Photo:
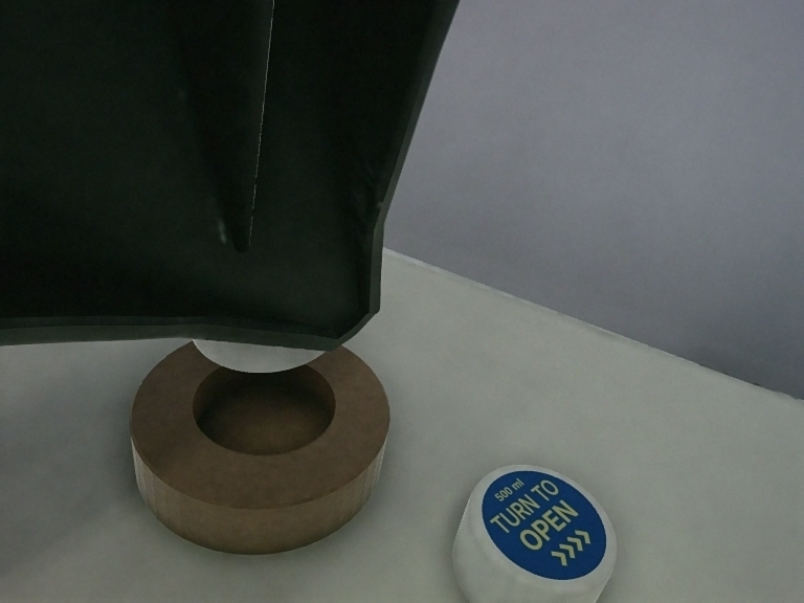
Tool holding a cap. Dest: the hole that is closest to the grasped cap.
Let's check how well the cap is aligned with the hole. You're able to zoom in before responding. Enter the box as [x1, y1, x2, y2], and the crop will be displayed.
[140, 210, 400, 470]
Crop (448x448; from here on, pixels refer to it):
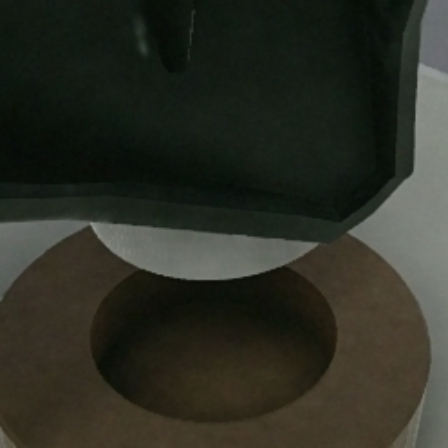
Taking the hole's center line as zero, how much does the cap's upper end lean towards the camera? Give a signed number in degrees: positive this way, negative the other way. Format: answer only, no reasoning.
4
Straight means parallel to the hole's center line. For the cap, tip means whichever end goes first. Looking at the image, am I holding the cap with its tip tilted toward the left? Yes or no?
No
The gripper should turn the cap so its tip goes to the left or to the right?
So the tip goes to the left.
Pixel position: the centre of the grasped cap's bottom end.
(220, 187)
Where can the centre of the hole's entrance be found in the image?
(216, 329)
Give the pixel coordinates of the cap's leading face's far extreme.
(223, 109)
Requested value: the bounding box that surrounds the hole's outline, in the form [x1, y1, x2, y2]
[90, 251, 337, 422]
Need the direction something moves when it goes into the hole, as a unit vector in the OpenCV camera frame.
[-0.15, 0.82, 0.56]
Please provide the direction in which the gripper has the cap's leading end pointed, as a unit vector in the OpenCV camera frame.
[-0.07, 0.77, 0.63]
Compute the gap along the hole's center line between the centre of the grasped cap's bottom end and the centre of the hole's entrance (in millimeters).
22.8 mm
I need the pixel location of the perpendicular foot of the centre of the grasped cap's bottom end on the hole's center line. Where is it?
(222, 187)
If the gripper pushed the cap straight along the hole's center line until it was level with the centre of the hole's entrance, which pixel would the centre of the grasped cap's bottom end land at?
(215, 329)
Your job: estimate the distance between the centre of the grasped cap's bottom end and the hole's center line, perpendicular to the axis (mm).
0.2 mm
